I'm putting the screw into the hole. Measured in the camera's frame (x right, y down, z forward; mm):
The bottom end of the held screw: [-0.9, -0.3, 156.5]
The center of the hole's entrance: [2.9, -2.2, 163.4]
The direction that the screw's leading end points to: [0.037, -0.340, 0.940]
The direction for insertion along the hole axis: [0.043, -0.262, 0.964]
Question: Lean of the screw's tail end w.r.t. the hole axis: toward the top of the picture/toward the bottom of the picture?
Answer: Down

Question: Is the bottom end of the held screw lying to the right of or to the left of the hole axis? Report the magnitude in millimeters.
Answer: Left, 3 mm

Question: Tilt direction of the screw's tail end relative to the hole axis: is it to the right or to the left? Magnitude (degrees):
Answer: 0°
